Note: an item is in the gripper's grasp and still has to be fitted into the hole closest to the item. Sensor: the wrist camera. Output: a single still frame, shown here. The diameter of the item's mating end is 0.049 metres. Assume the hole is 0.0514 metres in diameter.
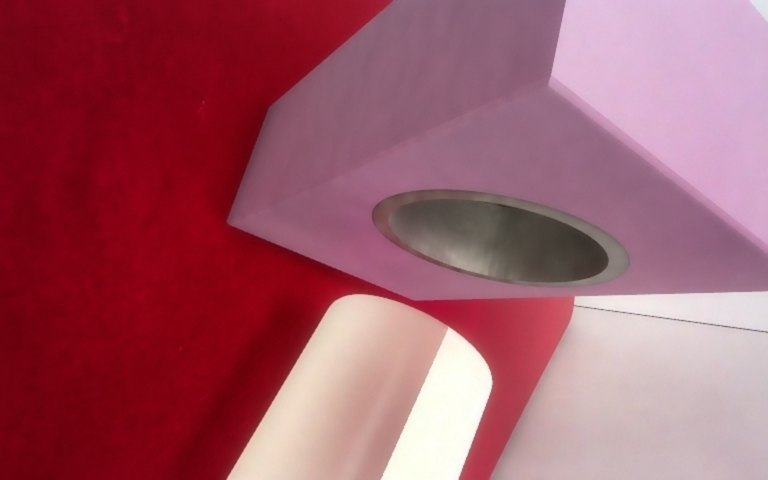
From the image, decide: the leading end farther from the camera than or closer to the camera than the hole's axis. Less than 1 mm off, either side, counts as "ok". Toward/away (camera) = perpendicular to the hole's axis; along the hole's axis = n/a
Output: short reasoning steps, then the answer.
Leading end at (409, 346), hole at (493, 246)
Gap along the axis ≈ 24.6 mm
Pushed straight in, it lands at (430, 262)
Its miss has a component of 29.3 px farther from the camera
Scale that way ≈ 1.13 px/mm
Offset = 29.3 / 1.13 = 25.9 mm
=> farther
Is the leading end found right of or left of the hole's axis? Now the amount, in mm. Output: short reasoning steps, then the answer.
Leading end at (409, 346), hole at (493, 246)
Gap along the axis ≈ 24.6 mm
Pushed straight in, it lands at (430, 262)
Its miss has a component of 57.3 px left
Scale that way ≈ 3.86 px/mm
Offset = 57.3 / 3.86 = 14.8 mm
=> left, 14.8 mm
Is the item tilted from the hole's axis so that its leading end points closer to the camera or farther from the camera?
farther
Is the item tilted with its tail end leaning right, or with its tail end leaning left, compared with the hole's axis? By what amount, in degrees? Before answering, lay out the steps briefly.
Leading end at (409, 346)
30 mm back along its center line: (359, 450)
If it were straight, that would be at (380, 460)
The difference has a component of 21.4 px left
At about 3.99 px/mm, that's 21.4 / 3.99 = 5.4 mm
Its tail end leans asin(5.4 / 30) = 10° that way, so its leading end points right
=> left, 10°
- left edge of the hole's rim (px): (388, 222)
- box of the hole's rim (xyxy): [388, 199, 608, 282]
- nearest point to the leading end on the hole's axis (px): (471, 348)
